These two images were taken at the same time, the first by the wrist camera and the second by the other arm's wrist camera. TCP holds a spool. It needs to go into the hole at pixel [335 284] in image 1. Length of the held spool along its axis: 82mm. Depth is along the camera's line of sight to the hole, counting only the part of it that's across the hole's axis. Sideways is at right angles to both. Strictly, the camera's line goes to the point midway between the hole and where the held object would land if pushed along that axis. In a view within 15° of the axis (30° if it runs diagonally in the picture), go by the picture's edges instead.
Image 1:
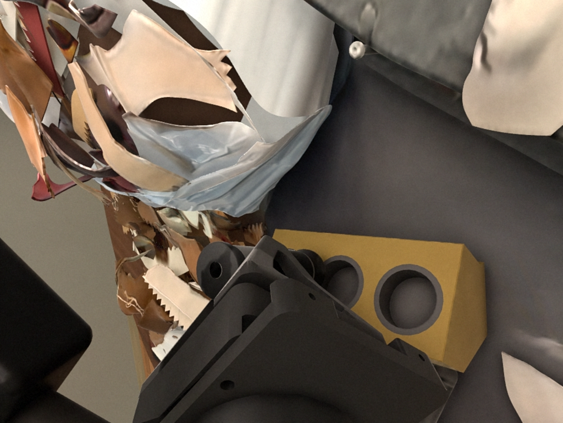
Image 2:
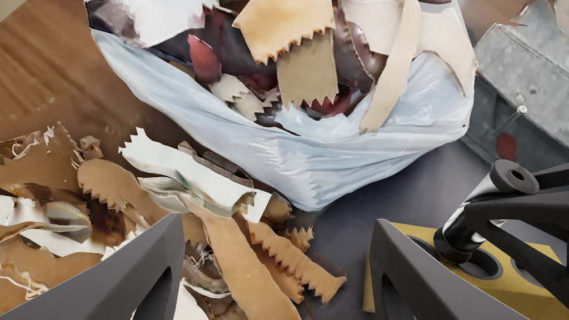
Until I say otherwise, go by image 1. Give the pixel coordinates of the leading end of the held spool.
[307, 272]
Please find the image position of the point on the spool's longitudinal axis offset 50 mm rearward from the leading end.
[258, 271]
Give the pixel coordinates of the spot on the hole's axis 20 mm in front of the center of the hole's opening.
[318, 273]
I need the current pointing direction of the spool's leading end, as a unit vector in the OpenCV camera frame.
[0.58, 0.14, 0.80]
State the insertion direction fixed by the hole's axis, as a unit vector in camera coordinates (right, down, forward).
[0.62, 0.43, 0.66]
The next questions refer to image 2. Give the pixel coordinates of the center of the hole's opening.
[475, 260]
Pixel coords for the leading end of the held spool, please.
[450, 247]
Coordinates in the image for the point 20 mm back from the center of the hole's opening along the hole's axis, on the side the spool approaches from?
[484, 239]
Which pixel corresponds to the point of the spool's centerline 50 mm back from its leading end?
[488, 207]
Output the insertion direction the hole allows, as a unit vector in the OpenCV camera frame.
[-0.11, 0.87, 0.48]
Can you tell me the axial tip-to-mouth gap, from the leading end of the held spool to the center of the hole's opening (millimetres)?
6.5 mm
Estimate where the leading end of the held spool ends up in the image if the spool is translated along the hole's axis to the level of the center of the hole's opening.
[447, 254]
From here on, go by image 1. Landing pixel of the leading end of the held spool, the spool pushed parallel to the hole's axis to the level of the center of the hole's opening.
[313, 275]
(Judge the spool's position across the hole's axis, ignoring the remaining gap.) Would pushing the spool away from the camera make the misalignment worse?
Yes
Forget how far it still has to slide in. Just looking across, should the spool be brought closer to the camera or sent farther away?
closer
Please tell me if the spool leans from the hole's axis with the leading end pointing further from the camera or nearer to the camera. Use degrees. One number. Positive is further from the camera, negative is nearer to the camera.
12
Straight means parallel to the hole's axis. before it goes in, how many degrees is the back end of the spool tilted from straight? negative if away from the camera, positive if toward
+12°
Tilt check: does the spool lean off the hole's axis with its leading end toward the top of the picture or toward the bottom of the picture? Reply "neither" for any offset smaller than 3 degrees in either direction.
up
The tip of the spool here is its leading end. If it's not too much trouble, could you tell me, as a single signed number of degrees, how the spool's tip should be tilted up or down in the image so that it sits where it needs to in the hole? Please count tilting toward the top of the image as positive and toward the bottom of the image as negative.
-14°
